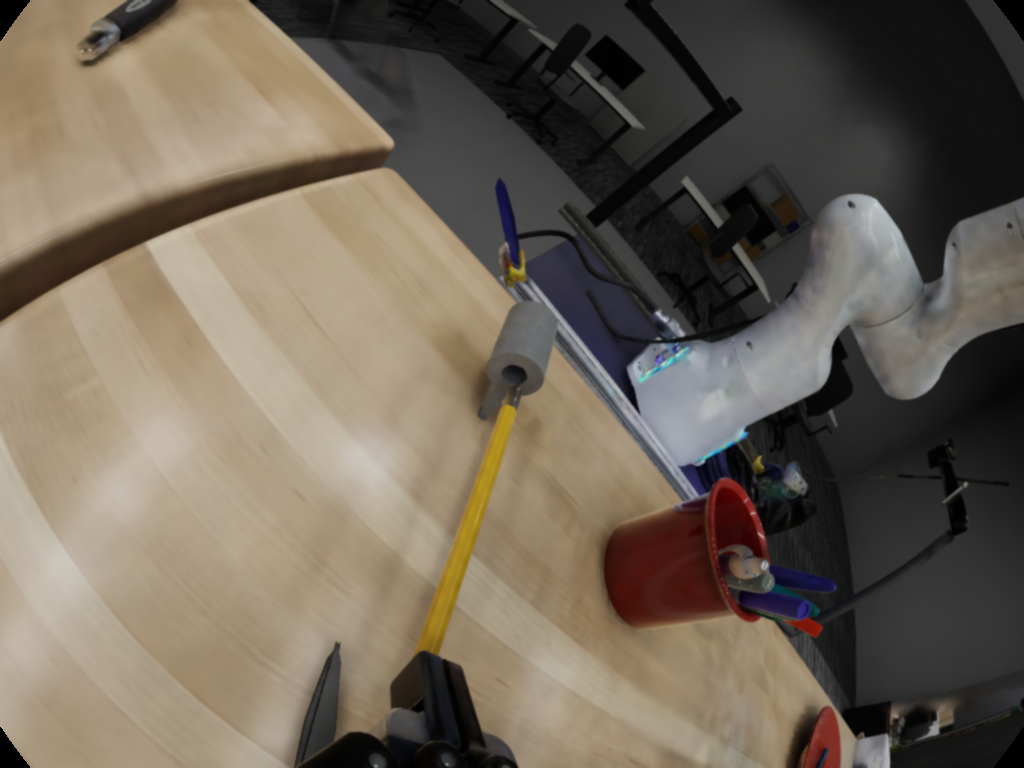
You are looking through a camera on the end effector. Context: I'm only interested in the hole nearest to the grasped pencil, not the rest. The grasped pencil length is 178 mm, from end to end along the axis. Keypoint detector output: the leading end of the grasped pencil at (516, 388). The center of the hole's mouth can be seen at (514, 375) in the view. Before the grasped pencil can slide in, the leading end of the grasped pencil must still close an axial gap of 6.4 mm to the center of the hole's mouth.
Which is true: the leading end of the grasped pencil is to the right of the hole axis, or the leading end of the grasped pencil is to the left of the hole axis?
Right
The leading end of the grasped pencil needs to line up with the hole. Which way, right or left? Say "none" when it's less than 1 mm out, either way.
Left
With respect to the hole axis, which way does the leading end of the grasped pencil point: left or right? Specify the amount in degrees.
1° right
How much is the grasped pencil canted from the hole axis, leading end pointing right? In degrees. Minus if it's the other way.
1
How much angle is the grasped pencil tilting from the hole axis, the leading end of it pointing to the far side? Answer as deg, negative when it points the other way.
1
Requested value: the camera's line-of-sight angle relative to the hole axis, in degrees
45
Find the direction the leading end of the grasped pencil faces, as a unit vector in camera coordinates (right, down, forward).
[0.23, -0.67, 0.71]
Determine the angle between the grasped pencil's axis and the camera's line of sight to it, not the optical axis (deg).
46
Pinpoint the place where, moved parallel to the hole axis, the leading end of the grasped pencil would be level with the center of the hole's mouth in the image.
(518, 379)
